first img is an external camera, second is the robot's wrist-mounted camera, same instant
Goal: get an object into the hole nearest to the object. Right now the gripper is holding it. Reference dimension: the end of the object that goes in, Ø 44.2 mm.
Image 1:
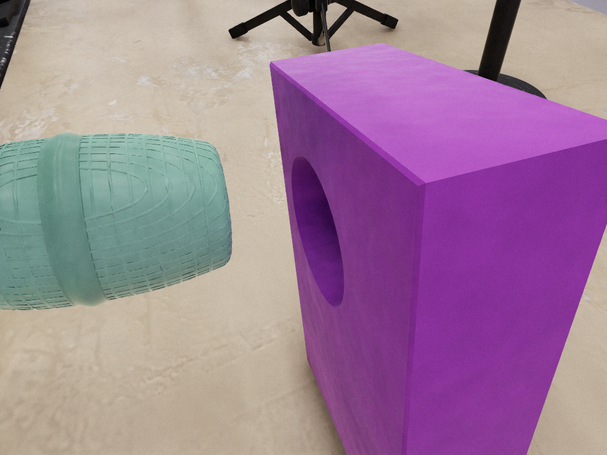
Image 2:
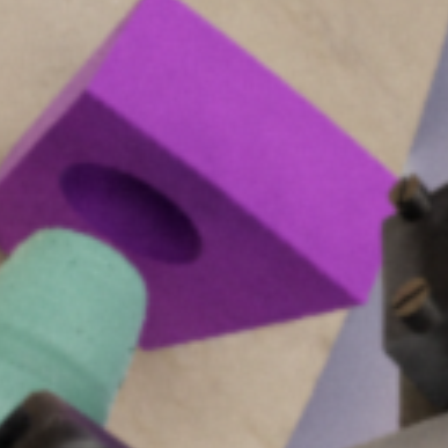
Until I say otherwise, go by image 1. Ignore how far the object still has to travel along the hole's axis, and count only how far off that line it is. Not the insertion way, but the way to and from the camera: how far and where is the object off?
2 mm too close to the camera
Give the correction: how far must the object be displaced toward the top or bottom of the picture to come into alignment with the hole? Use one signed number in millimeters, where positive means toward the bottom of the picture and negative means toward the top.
+15 mm
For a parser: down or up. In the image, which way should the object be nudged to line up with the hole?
down
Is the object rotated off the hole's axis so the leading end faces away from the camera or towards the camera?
Away
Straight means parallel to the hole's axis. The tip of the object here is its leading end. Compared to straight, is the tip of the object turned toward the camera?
No
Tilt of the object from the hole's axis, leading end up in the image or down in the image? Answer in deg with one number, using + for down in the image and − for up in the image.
5.9
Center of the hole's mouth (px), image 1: [314, 232]
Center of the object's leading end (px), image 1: [225, 203]
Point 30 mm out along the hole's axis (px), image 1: [218, 256]
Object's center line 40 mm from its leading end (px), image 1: [74, 221]
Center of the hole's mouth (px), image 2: [129, 215]
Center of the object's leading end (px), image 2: [90, 264]
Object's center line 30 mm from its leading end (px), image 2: [39, 356]
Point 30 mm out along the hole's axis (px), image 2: [80, 299]
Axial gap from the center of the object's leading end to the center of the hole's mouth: 25 mm
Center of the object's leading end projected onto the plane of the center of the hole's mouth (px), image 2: [133, 192]
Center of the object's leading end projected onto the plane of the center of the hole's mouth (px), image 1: [305, 184]
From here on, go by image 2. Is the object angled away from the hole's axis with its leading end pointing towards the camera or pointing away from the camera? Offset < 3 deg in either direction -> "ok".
Away
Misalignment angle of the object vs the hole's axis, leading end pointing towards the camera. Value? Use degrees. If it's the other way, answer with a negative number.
-6.9
